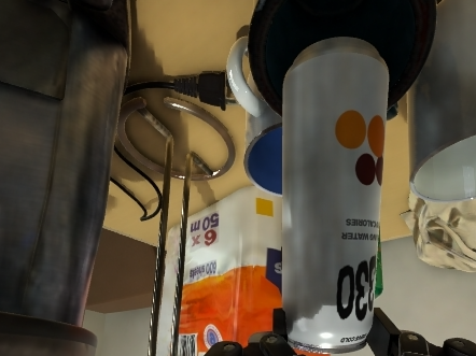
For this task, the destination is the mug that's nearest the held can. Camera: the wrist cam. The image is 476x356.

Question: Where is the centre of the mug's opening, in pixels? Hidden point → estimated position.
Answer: [336, 63]

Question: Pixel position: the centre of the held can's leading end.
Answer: [335, 69]

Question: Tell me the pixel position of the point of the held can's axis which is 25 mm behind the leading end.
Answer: [333, 122]

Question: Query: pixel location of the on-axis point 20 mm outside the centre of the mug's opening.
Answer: [337, 93]

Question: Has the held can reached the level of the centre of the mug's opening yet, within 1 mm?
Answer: no

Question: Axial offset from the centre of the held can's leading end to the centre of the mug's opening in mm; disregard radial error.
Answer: 21.4 mm

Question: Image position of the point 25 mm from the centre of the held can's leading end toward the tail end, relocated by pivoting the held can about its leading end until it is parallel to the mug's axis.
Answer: [336, 111]

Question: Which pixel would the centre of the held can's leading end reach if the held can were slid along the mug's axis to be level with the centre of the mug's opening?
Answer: [334, 35]

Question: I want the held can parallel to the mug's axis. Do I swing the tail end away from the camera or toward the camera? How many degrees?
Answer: 19° toward

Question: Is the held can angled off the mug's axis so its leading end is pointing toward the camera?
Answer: yes

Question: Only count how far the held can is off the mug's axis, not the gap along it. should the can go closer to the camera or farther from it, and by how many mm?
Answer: farther from the camera, 15.2 mm

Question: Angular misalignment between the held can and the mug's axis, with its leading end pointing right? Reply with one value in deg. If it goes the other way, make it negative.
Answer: +3

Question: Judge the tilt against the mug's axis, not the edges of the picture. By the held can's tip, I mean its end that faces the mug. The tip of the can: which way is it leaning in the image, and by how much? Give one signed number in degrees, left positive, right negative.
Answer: -3°

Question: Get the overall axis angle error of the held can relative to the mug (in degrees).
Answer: 20
